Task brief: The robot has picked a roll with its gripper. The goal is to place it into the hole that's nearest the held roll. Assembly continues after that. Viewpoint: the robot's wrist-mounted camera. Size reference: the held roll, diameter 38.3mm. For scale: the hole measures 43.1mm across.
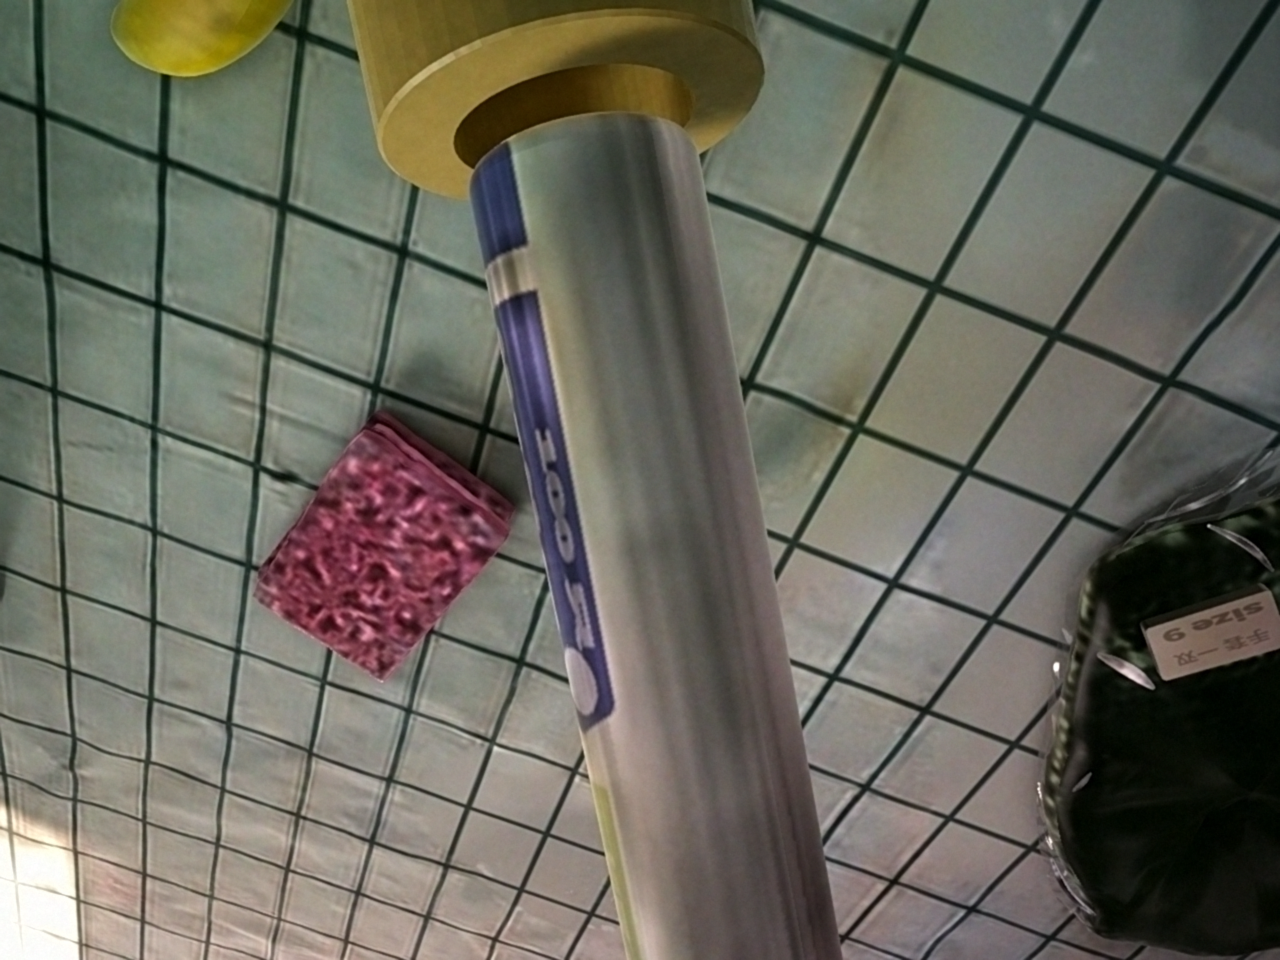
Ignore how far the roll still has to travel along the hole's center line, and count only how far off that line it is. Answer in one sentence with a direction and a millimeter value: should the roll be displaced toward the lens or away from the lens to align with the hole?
It should be displaced 9.3 mm away from the lens.
